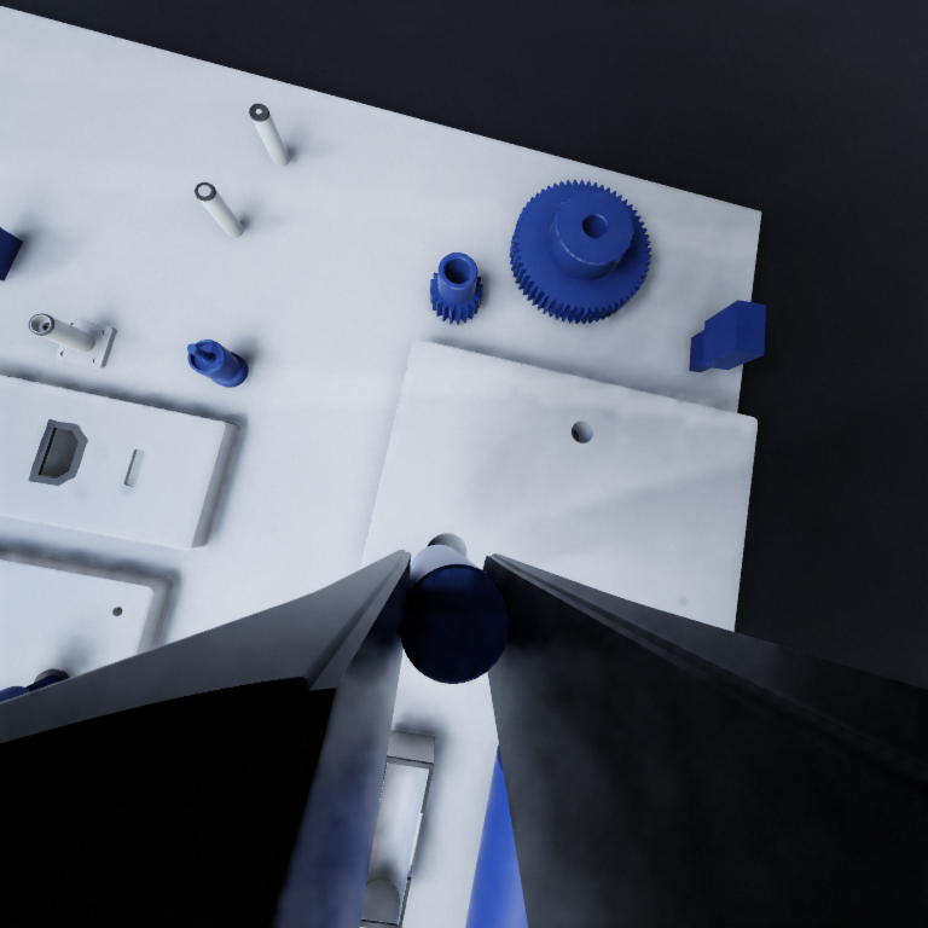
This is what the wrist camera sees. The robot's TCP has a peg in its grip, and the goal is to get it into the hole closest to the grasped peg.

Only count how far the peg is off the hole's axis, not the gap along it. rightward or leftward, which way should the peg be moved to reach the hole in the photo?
rightward

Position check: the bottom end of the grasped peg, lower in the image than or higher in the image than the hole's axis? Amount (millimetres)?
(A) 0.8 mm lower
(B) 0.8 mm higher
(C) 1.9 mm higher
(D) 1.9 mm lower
B

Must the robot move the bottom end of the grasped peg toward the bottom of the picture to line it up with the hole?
Yes

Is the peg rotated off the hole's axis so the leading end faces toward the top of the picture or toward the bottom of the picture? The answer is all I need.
Down

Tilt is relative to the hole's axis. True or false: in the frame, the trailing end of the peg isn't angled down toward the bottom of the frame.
True

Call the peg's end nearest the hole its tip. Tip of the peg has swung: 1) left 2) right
1

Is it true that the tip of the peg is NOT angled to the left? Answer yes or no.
no
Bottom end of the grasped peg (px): (437, 573)
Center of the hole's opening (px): (447, 555)
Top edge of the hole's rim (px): (447, 533)
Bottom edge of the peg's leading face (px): (437, 602)
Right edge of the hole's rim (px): (469, 555)
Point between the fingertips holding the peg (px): (442, 569)
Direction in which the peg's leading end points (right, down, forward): [-0.13, 0.18, 0.97]

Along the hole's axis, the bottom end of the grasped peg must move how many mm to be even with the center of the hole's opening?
Hard to tell when looking along the axis: about 22 to 36 mm. A look from the side would help.
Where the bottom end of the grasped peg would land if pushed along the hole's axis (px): (437, 553)
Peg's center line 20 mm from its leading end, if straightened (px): (437, 594)
